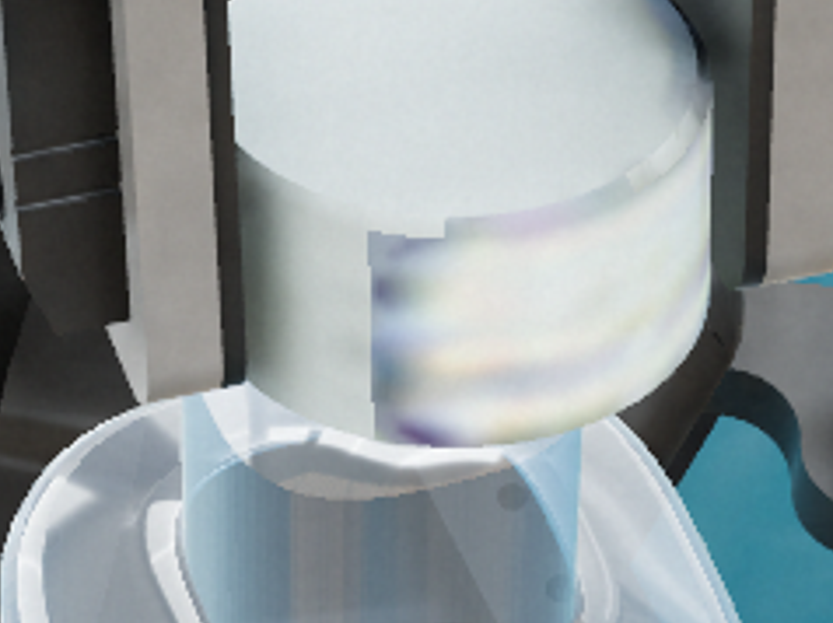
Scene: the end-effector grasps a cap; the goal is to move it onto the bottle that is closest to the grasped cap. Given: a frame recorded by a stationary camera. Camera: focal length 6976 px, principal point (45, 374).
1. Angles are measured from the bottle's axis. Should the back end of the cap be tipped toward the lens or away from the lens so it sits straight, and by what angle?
Toward the lens, 7.3°

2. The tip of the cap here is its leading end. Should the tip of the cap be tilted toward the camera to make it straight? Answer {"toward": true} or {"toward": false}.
{"toward": false}

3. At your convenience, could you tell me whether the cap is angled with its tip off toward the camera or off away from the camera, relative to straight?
Toward

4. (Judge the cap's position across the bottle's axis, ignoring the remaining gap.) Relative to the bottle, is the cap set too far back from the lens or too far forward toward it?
Too far back from the lens, 3 mm.

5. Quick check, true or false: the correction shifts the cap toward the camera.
True

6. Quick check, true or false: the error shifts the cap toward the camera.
False

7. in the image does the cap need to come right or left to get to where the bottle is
left

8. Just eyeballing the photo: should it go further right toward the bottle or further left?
It should go further left.

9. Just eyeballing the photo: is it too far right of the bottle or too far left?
It's too far right.

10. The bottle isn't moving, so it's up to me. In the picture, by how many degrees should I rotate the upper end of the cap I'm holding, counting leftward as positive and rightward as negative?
-2.0°
